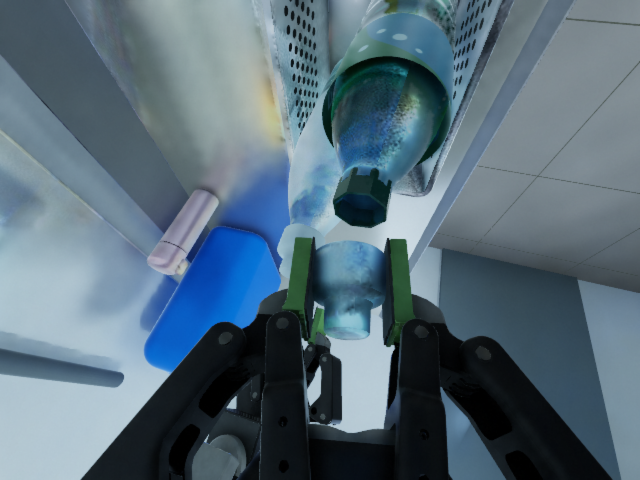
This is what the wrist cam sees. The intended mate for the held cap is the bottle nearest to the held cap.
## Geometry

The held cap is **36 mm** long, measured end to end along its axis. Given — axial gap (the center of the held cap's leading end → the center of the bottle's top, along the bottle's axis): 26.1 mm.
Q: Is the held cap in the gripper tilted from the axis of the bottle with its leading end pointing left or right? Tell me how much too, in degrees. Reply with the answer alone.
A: 11° left
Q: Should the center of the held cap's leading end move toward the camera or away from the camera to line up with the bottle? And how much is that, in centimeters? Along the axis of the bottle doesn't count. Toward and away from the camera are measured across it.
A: 0.39 cm toward
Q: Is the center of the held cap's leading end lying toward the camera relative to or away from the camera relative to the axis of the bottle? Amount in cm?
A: 0.39 cm away
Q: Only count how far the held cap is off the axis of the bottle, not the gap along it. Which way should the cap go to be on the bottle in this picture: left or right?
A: left
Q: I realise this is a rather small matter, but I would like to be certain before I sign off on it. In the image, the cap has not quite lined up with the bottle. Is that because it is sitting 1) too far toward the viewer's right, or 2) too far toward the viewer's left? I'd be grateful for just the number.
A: 1
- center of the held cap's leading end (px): (349, 258)
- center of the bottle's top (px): (359, 211)
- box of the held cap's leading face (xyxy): [312, 238, 386, 274]
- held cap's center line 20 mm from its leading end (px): (347, 298)
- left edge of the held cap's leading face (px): (312, 255)
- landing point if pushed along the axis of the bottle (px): (360, 216)
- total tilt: 11°
